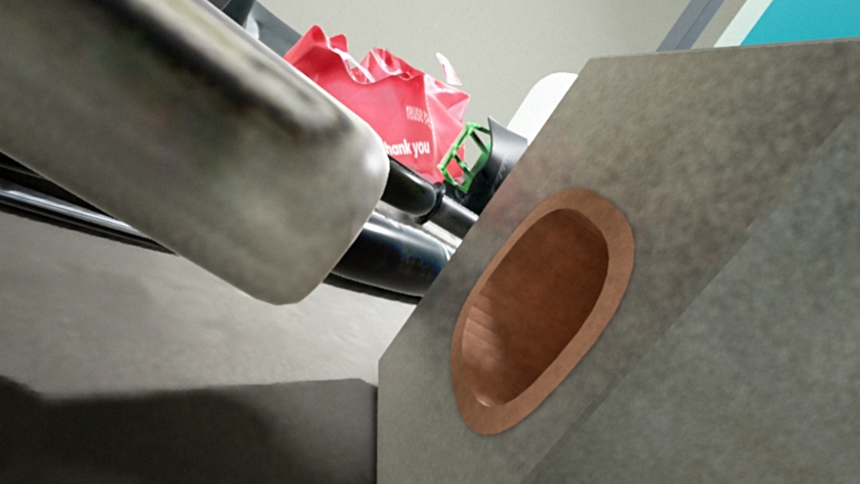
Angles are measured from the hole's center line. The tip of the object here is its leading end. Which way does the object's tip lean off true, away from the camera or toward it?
Away

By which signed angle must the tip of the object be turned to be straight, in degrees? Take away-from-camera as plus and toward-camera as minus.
-5°

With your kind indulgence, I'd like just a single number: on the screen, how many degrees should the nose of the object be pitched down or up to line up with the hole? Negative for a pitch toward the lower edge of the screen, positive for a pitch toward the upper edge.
+4°

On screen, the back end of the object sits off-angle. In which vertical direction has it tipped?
Up

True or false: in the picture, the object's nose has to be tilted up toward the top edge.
True

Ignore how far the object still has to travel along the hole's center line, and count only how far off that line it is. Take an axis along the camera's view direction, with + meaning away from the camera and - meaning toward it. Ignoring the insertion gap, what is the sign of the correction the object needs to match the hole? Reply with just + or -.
-

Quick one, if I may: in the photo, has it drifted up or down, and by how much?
Down, 5 mm

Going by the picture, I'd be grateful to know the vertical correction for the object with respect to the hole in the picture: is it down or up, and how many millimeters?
Up, 5 mm

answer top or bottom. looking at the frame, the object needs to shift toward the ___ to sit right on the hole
top
